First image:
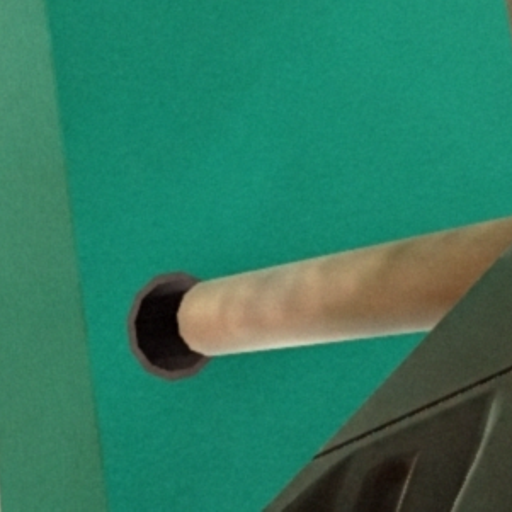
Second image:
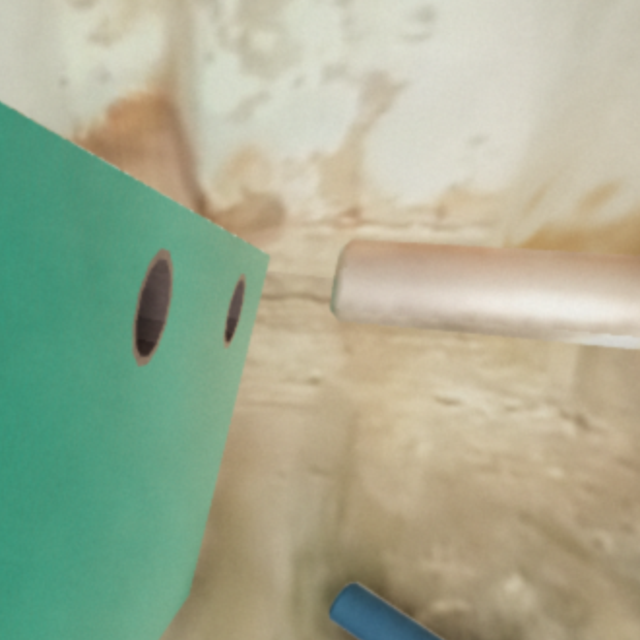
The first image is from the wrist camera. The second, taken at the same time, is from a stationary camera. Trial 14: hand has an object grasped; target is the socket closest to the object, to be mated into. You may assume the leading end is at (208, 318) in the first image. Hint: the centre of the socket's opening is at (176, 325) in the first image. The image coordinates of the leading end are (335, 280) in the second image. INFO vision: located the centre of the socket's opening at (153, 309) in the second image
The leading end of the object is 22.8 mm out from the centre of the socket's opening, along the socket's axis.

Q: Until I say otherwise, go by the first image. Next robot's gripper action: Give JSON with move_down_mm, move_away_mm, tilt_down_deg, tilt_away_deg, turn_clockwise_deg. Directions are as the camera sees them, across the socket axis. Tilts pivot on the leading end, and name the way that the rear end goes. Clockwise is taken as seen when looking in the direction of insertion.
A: {"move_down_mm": 0.2, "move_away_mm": 8.0, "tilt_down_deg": 0, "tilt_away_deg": 6, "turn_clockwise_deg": 0}
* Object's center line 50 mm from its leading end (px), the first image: (407, 285)
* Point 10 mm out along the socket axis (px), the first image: (210, 319)
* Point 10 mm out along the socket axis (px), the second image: (223, 323)
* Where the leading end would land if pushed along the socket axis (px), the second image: (166, 249)
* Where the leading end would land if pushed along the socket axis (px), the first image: (127, 332)
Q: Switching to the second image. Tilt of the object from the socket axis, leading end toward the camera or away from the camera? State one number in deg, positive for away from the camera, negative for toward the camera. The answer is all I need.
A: 0
